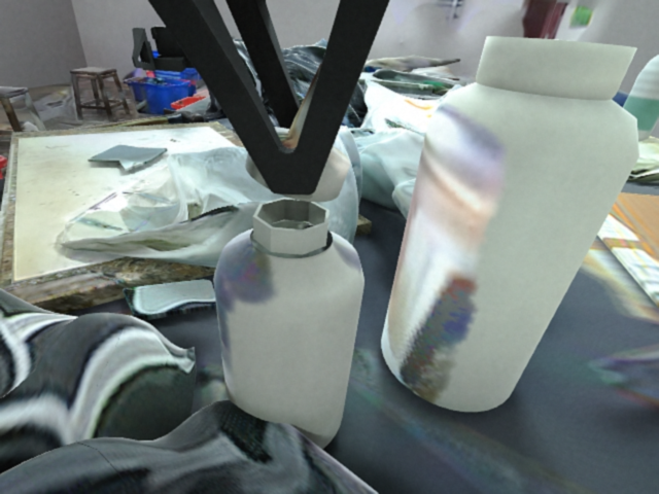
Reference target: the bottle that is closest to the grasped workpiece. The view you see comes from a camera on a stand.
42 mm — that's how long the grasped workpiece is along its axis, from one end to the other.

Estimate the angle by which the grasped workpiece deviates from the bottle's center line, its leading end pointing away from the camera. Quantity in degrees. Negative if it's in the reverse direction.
2
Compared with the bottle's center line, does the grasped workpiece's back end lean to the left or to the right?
right
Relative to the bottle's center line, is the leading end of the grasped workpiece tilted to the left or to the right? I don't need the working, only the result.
left
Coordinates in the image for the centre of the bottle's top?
(292, 212)
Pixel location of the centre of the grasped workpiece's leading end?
(293, 178)
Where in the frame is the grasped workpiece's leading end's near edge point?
(292, 200)
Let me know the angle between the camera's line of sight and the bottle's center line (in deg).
64°
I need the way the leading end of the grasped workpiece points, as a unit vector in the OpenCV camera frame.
[-0.32, 0.80, 0.51]
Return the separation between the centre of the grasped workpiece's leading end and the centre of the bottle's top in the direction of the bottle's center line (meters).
0.014 m
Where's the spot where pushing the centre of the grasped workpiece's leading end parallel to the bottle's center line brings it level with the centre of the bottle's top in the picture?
(292, 212)
